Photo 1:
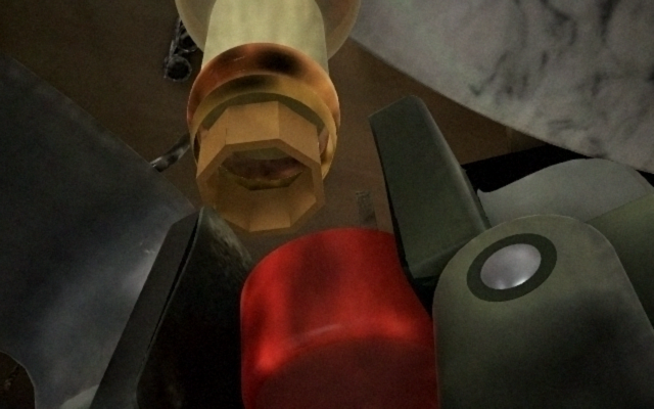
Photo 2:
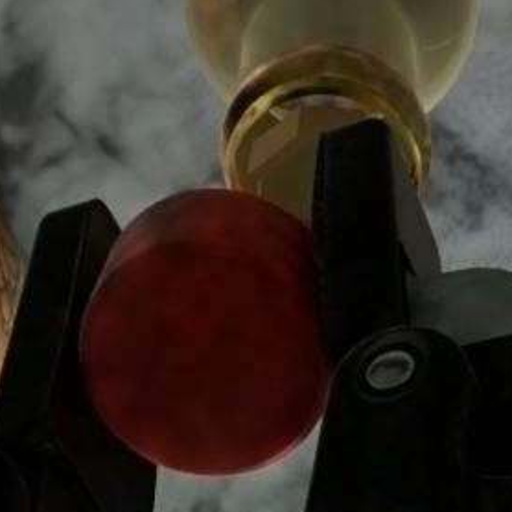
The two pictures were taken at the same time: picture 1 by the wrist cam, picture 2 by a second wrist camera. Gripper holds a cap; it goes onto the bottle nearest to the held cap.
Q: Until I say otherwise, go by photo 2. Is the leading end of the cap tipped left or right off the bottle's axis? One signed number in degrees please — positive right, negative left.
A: +2
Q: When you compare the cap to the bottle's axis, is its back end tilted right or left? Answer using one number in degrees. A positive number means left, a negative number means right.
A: +2
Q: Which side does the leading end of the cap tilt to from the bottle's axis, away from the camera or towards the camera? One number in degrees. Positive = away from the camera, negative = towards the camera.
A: +1
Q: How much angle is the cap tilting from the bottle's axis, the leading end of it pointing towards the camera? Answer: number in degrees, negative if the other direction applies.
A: -1
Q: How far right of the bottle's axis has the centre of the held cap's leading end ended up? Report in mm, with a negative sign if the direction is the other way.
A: -10
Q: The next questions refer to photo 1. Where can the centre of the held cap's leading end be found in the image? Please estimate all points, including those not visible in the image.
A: [342, 299]
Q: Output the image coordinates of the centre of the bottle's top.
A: [262, 191]
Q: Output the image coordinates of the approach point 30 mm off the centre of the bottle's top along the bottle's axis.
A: [261, 359]
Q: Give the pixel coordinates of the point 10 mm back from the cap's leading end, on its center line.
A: [353, 370]
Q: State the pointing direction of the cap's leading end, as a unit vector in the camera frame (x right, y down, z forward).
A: [-0.11, -0.66, 0.74]
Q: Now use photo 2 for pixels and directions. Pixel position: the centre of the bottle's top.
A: [324, 213]
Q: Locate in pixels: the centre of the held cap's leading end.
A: [221, 300]
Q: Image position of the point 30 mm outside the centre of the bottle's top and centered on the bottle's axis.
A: [316, 339]
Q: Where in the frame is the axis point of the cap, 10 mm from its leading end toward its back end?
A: [209, 346]
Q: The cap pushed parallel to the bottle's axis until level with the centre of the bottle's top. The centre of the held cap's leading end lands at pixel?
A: [237, 208]
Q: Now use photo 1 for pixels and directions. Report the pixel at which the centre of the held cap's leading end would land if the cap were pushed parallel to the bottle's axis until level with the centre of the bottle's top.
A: [327, 182]
